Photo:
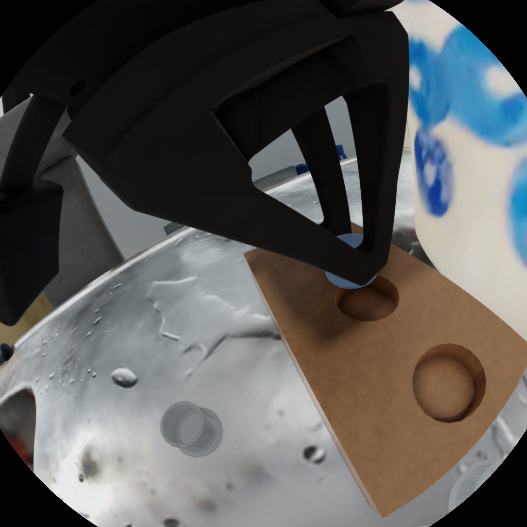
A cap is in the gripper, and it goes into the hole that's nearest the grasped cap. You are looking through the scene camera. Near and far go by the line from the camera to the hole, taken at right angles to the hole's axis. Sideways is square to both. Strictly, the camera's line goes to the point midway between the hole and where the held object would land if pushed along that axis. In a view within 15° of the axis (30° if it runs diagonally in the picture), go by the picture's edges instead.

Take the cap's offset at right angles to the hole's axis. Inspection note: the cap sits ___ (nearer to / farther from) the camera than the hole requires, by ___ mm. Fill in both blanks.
Farther from, 13.5 mm
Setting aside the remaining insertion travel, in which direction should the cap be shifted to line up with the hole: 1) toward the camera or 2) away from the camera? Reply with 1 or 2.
1
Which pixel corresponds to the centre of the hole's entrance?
(367, 295)
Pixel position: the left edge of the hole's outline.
(334, 295)
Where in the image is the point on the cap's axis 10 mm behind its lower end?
(350, 251)
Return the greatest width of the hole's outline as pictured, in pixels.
64 px
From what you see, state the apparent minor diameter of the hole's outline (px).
47 px
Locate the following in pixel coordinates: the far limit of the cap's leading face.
(352, 256)
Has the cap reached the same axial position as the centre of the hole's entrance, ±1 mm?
Yes
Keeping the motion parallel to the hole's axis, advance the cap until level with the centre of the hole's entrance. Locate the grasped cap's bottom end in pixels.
(351, 273)
